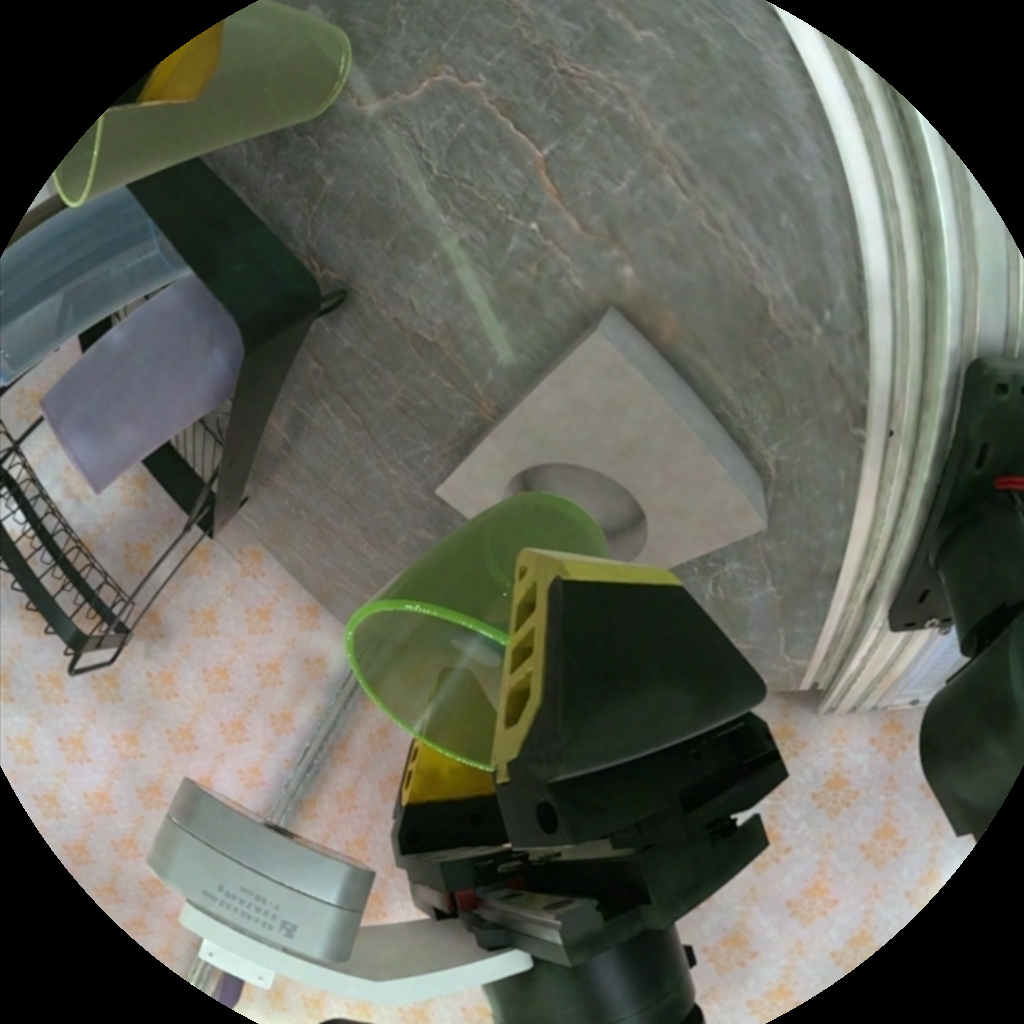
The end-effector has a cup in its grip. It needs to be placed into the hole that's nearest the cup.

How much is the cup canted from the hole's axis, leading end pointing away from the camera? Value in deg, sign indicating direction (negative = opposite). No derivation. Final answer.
17
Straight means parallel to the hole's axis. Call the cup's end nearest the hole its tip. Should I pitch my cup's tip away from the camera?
No.
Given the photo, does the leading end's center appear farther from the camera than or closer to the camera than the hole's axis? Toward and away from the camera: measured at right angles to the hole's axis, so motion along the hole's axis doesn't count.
farther
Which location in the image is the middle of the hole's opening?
x=572, y=523
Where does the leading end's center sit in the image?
x=544, y=550
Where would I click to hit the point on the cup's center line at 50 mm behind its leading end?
x=505, y=621
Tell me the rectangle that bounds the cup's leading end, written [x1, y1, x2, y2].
[483, 490, 608, 601]
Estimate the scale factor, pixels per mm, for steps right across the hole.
2.1
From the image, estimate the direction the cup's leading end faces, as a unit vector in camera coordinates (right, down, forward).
[0.35, -0.45, 0.82]
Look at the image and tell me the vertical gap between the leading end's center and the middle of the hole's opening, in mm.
18 mm
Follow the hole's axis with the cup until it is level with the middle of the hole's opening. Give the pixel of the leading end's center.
x=555, y=523
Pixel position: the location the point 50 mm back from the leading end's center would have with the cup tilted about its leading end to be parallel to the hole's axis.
x=504, y=643
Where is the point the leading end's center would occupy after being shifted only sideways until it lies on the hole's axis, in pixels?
x=562, y=551
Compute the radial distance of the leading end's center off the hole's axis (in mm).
9 mm
